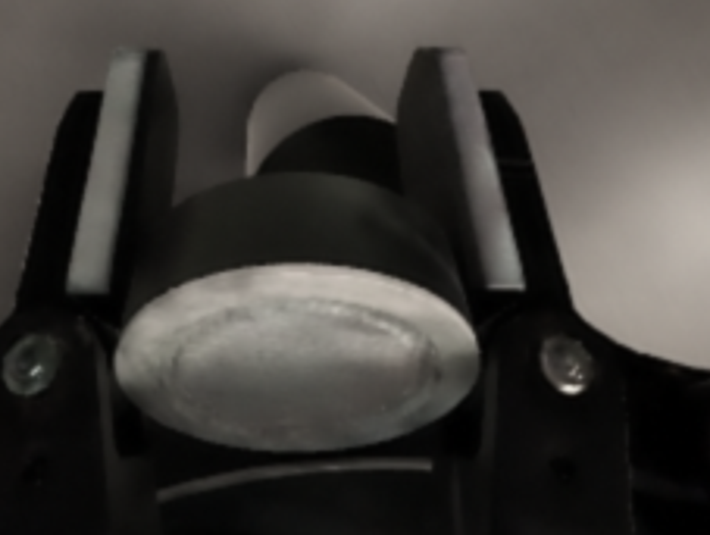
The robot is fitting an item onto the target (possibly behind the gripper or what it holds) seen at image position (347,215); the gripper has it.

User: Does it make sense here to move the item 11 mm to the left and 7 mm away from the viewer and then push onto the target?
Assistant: Not yet. That move goes the wrong way. Tilt the item's rear end 10 degrees to the right and 26 degrees toward the viewer, pivoting on its leading end. Shift the item 11 mm to the right and 7 mm away from the viewer. Then guide it straight on.

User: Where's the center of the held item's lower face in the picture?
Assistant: (293, 283)

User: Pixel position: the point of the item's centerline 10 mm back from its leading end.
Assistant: (294, 356)

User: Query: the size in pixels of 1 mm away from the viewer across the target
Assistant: 4.8

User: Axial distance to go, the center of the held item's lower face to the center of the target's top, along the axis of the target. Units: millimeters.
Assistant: 35 mm

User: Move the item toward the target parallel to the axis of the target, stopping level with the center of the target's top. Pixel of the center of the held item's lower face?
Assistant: (282, 197)

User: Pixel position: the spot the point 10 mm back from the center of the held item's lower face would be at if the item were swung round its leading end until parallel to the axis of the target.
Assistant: (299, 326)

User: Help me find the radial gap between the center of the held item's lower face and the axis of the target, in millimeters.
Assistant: 13 mm
